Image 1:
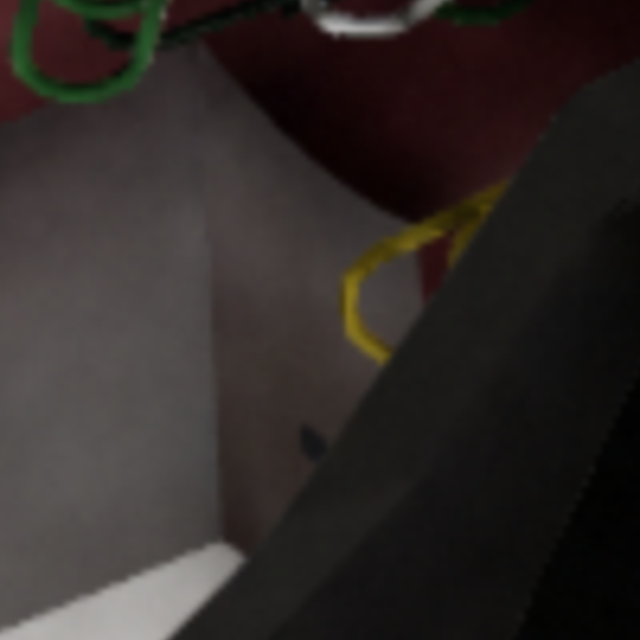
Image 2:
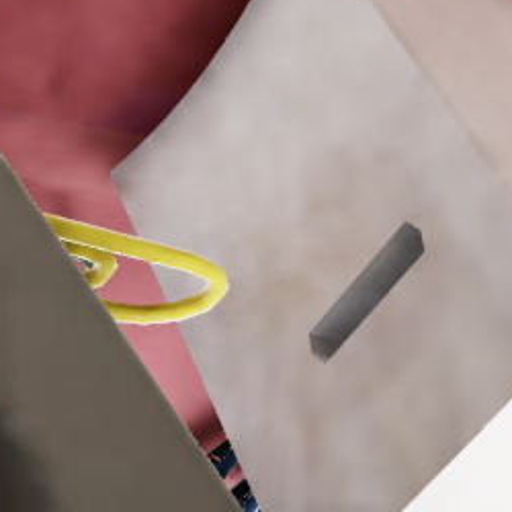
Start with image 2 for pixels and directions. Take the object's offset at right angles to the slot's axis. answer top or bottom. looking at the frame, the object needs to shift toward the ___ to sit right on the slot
top
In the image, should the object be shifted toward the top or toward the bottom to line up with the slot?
Toward the top
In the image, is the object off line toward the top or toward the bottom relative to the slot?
Toward the bottom
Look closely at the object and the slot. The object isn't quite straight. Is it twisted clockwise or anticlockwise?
clockwise
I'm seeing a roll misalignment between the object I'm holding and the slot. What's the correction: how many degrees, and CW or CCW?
23° CCW
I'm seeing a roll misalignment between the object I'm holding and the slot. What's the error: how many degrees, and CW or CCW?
23° CW
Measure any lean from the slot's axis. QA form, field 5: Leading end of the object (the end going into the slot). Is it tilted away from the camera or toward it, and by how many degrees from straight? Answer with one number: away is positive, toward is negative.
-2°
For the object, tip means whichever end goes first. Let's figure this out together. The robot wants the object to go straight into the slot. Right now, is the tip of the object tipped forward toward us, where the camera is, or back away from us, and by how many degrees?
Forward toward us, 2 degrees.
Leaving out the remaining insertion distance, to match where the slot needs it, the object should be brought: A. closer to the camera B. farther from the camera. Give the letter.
A
